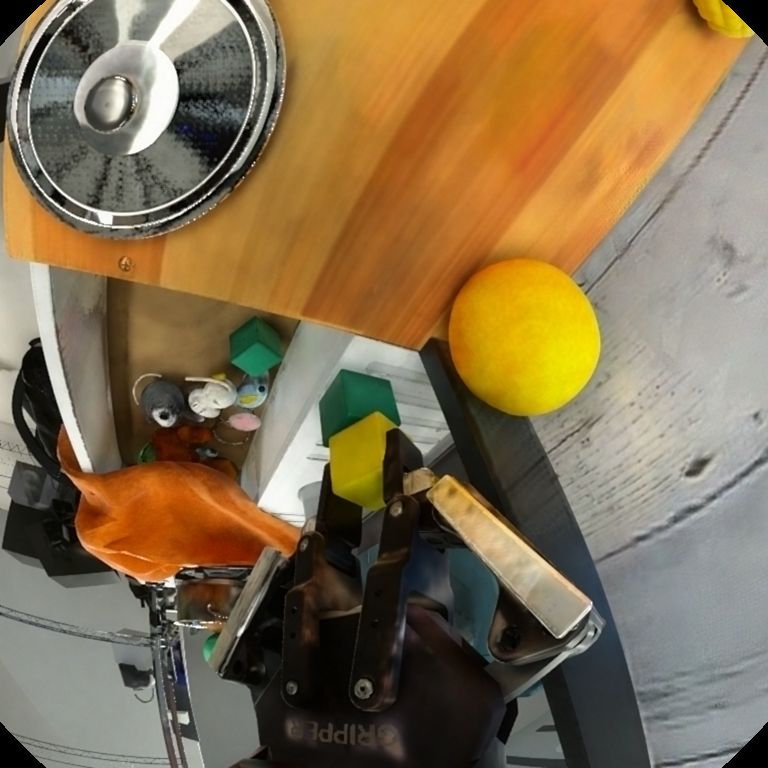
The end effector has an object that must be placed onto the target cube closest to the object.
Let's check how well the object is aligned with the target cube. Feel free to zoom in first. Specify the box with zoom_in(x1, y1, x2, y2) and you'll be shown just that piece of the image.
zoom_in(290, 340, 460, 510)
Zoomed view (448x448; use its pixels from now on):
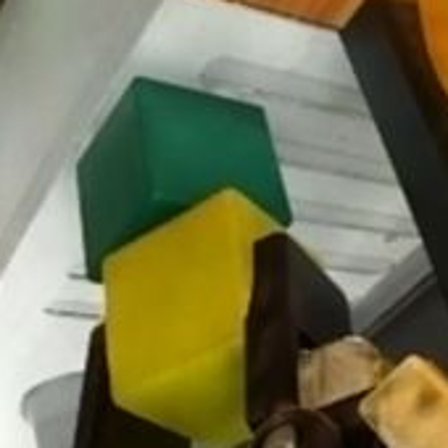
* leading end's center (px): (214, 257)
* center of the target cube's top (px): (190, 256)
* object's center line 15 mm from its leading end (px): (224, 328)
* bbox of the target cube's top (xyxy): [85, 198, 298, 303]
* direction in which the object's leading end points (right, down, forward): [-0.14, -0.71, 0.69]
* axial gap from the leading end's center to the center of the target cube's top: 3 mm
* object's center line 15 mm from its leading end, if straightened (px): (230, 330)
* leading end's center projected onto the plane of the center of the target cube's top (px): (211, 244)
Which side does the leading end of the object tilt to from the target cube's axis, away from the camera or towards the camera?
away
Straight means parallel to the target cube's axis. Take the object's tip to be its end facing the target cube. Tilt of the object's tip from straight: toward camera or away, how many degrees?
Away, 5°
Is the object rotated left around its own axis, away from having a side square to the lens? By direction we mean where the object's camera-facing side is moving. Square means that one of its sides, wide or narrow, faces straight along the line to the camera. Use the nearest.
yes
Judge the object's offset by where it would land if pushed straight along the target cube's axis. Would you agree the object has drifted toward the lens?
Yes
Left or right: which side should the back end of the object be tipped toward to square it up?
Right
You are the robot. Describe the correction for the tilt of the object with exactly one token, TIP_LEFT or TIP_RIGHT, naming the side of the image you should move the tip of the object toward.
TIP_LEFT
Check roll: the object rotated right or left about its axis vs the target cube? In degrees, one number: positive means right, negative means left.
+24
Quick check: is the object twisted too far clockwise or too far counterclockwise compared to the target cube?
clockwise
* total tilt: 6°
